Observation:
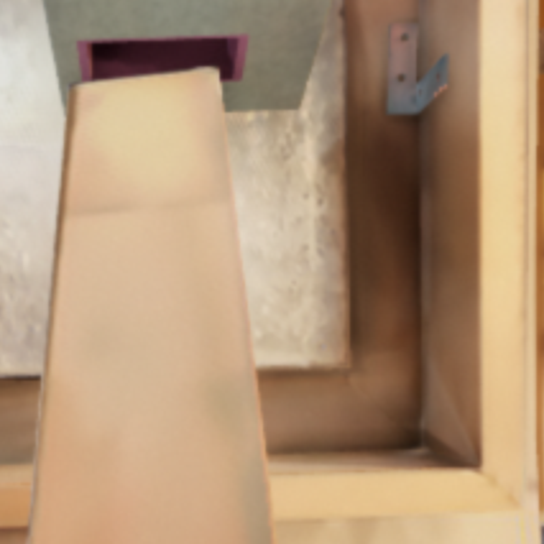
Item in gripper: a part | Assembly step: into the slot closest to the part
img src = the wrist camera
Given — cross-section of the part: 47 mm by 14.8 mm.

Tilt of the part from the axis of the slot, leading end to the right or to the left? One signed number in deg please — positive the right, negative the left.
0.0
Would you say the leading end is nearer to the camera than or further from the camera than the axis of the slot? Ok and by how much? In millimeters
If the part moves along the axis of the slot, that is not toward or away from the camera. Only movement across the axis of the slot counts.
further, 1.5 mm
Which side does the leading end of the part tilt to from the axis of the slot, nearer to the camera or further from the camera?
further
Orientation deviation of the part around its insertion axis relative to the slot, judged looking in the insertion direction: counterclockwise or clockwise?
counterclockwise
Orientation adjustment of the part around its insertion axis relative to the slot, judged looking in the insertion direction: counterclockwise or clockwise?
clockwise
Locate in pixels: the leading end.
[144, 96]
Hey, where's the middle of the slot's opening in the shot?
[162, 61]
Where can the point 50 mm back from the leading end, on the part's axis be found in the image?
[148, 198]
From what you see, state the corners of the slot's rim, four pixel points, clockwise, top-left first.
[86, 42], [239, 37], [232, 78], [91, 83]
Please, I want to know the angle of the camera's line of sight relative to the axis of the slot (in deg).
42.2°
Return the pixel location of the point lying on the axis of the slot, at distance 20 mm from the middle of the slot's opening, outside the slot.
[165, 110]
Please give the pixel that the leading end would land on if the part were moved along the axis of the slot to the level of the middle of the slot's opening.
[143, 66]
